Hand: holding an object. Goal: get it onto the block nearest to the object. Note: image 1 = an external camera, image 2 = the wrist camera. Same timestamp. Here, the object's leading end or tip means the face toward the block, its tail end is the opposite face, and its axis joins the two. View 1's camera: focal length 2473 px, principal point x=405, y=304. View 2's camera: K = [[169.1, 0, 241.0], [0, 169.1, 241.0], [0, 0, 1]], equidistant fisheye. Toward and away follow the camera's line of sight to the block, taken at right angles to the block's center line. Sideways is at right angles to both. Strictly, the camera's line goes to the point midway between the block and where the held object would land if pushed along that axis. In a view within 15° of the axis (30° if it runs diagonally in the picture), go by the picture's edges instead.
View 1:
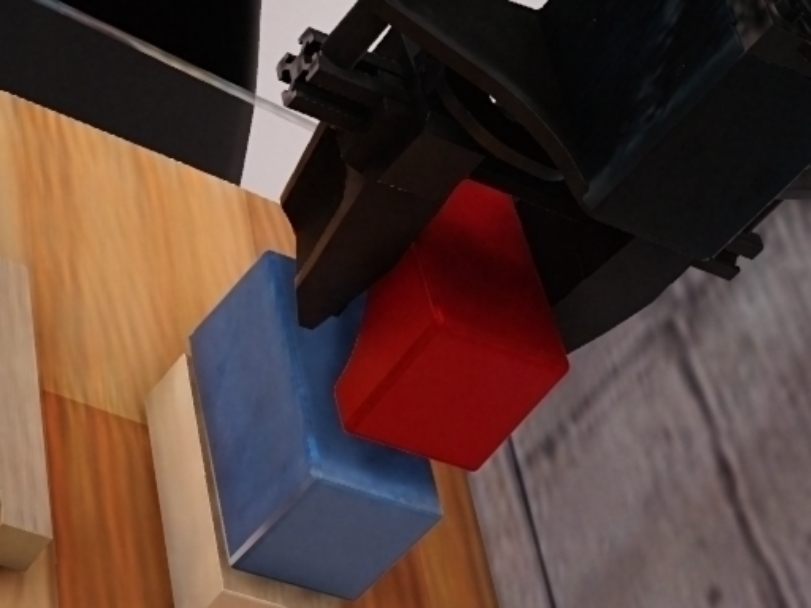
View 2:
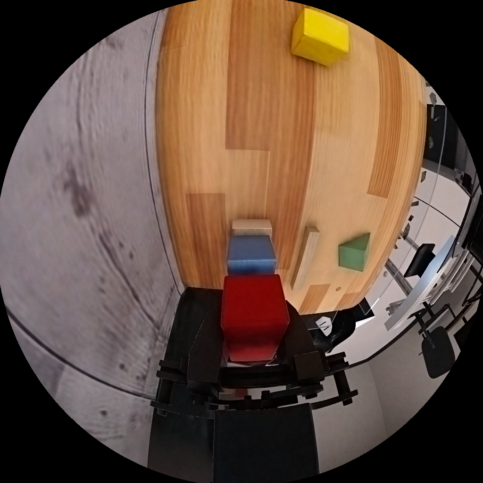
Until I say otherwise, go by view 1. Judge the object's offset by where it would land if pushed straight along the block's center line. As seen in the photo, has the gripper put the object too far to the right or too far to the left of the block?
It has put it too far to the left.

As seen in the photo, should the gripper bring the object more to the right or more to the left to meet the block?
It should bring it more to the right.

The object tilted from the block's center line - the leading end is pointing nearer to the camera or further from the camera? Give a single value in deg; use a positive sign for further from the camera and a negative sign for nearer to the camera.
-0.4

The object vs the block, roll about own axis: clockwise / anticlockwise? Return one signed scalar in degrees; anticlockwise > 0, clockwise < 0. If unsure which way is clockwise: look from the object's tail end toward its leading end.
0.7

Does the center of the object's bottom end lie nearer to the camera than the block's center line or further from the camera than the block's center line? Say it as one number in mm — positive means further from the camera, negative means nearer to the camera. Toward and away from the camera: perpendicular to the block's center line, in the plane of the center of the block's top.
3

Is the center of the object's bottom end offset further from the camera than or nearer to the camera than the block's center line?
further

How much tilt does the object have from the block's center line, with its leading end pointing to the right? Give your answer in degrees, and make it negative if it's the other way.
0.7

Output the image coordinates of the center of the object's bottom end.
x=376, y=334

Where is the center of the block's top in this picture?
x=355, y=377

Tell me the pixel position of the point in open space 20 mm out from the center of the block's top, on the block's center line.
x=417, y=308

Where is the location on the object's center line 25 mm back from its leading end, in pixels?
x=453, y=244

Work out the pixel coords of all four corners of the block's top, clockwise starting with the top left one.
x=264, y=242, x=391, y=289, x=451, y=520, x=315, y=477

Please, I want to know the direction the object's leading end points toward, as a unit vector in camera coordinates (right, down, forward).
[-0.57, 0.66, 0.50]

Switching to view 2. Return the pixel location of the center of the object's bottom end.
x=251, y=305

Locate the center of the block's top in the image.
x=250, y=292

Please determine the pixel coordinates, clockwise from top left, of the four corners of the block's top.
x=224, y=259, x=278, y=258, x=267, y=314, x=230, y=315

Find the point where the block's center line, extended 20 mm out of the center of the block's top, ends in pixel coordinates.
x=251, y=318

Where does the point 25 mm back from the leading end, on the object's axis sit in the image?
x=252, y=340

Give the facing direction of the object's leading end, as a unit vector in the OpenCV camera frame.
[-0.01, -0.56, 0.83]

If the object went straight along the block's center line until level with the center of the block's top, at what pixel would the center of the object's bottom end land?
x=250, y=296

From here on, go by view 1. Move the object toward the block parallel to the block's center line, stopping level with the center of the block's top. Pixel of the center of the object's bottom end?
x=351, y=362
